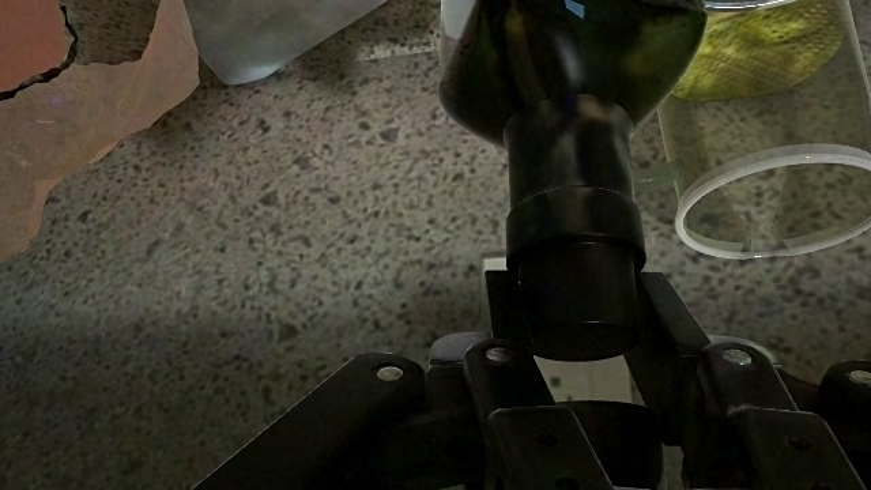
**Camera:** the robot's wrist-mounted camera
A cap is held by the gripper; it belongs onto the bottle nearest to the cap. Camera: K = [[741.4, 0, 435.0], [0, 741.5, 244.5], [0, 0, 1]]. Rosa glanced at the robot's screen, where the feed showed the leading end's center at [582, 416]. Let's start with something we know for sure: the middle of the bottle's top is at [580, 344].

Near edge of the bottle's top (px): [578, 322]
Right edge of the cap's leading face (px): [657, 414]
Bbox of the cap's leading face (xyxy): [510, 399, 657, 430]
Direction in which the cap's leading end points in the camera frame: [0.02, -0.90, 0.43]
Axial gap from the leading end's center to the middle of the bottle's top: 14 mm
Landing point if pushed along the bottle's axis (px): [579, 352]
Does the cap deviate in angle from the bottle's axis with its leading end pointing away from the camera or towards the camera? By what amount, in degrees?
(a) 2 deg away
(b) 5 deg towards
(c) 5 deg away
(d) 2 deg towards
d
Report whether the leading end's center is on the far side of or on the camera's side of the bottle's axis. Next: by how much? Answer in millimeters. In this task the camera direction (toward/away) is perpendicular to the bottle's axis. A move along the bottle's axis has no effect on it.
Far side, 5 mm
